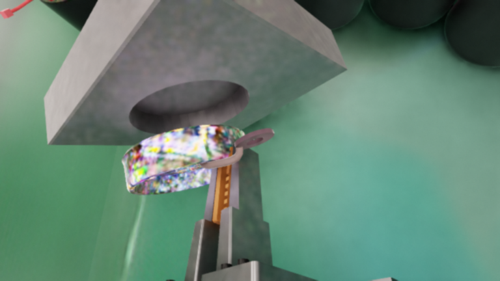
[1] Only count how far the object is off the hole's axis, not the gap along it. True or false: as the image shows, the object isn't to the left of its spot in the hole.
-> False
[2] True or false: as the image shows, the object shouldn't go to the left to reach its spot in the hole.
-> True
